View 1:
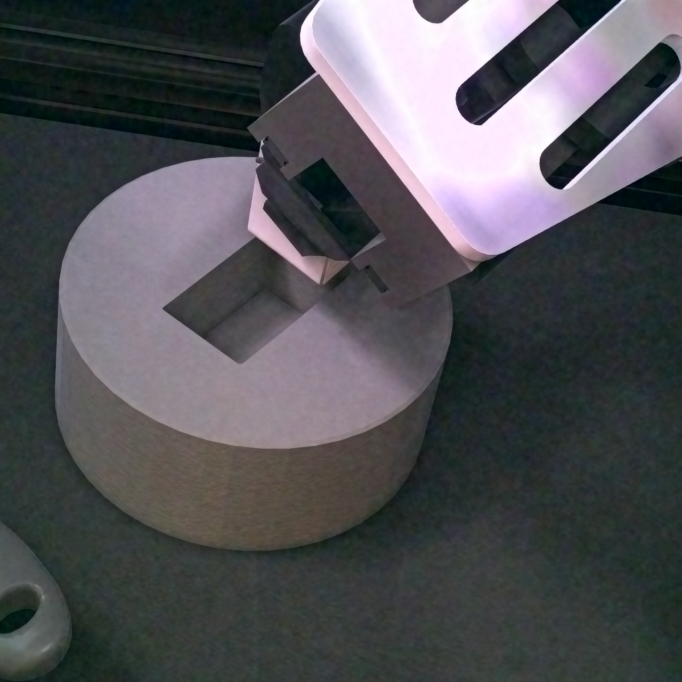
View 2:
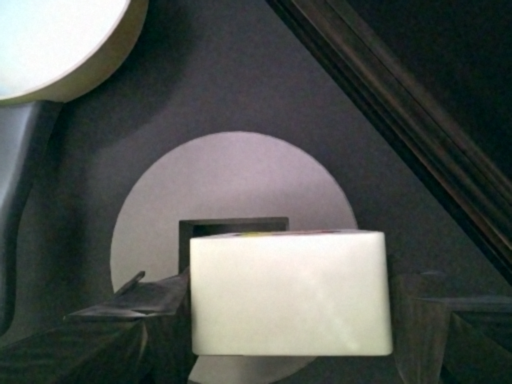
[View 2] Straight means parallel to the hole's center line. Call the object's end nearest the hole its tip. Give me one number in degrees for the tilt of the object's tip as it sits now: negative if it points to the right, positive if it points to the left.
-5°

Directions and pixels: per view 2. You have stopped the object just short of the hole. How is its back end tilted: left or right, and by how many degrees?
Left, 5°

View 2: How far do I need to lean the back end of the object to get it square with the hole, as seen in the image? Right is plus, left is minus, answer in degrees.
5°

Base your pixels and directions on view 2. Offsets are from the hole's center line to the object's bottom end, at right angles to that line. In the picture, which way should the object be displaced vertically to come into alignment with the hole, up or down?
Up

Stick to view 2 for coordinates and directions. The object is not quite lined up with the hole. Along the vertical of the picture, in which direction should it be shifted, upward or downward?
Upward

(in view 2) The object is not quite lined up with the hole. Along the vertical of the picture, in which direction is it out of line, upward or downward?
Downward

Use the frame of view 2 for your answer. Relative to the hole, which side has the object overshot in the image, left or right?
Right

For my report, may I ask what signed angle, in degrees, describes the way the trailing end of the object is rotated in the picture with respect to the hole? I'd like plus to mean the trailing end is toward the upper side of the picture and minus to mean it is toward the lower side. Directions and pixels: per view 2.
-5°
